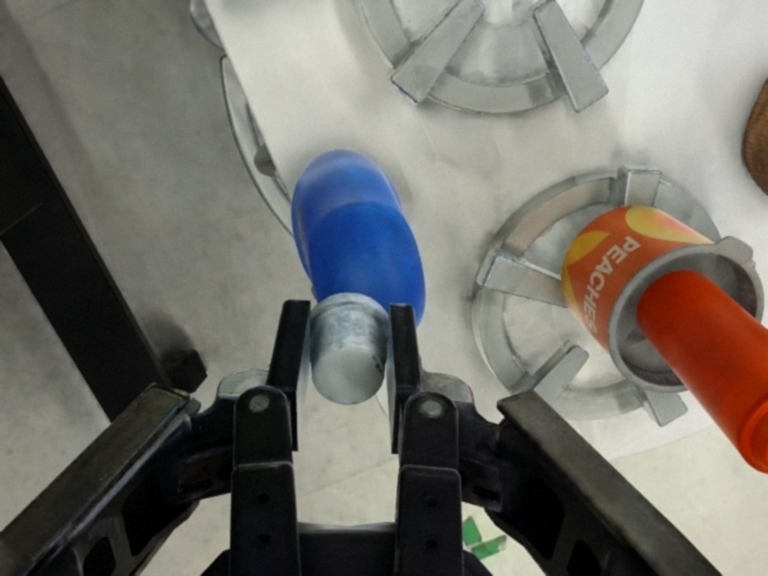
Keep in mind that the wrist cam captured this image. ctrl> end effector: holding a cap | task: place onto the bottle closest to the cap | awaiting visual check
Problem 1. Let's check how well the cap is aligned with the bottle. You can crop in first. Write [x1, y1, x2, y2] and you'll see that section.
[240, 210, 450, 420]
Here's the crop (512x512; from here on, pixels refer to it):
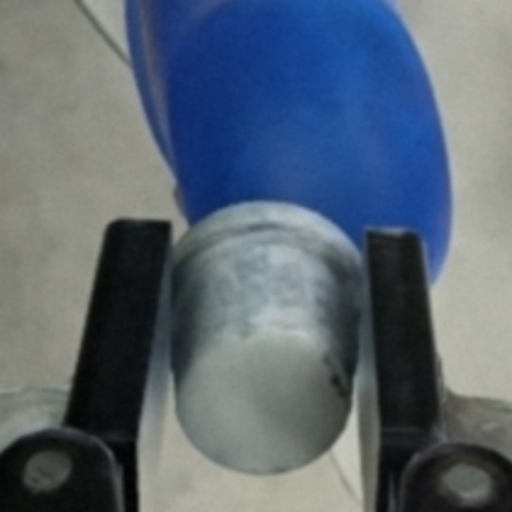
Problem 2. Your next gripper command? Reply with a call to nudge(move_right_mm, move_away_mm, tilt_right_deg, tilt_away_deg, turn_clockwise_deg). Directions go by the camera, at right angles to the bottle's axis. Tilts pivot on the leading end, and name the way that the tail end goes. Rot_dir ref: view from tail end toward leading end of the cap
nudge(10.6, 8.0, 7, -4, 0)
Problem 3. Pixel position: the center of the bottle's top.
(334,240)
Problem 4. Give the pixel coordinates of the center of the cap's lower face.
(264,295)
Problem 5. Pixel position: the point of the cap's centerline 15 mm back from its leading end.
(264,359)
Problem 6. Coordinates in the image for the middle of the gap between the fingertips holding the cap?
(265,290)
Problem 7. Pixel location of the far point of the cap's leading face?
(292,384)
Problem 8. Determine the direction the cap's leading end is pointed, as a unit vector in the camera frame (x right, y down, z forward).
[-0.04, -0.42, 0.91]
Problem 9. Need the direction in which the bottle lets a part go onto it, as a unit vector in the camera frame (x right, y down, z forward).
[-0.13, -0.33, 0.93]
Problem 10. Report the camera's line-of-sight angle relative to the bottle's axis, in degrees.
22
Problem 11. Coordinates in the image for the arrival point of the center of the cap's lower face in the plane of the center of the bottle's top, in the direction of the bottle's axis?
(244,209)
